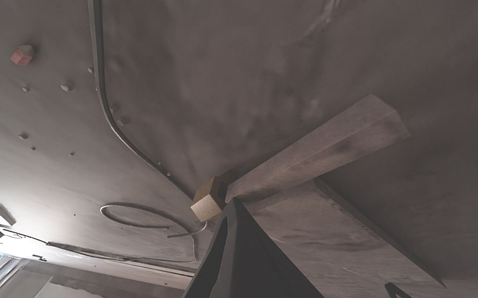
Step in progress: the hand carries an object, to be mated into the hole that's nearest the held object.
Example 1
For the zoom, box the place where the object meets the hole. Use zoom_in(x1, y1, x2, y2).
zoom_in(200, 150, 300, 250)
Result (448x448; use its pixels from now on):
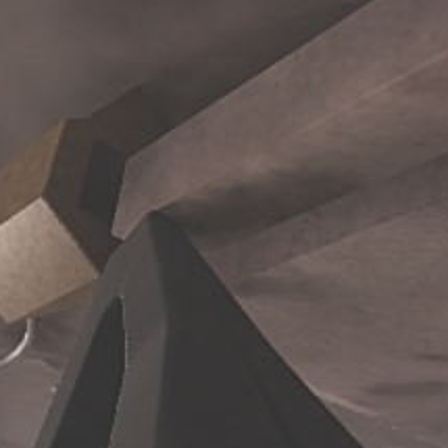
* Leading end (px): (152, 212)
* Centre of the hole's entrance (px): (119, 188)
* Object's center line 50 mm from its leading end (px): (359, 101)
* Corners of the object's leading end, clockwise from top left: (126, 158), (189, 192), (180, 268), (110, 234)
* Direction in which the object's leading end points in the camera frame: [-0.61, 0.52, 0.59]
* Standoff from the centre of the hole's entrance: 10 mm
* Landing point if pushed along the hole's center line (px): (123, 228)
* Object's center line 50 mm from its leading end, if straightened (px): (360, 94)
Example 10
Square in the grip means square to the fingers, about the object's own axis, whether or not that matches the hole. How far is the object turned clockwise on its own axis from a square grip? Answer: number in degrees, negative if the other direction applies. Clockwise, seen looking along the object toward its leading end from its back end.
-1
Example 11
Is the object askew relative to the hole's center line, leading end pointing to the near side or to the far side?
Far side
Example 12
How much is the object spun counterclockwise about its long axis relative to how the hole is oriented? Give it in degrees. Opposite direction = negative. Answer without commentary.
0
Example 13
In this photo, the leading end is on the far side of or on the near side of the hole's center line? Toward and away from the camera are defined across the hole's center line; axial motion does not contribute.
Near side
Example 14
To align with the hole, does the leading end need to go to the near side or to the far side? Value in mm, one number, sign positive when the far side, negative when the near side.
4
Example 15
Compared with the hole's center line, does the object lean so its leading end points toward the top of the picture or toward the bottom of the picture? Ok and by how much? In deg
Up, 1 degree
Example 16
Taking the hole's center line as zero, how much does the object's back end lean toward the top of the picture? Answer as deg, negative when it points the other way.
-1
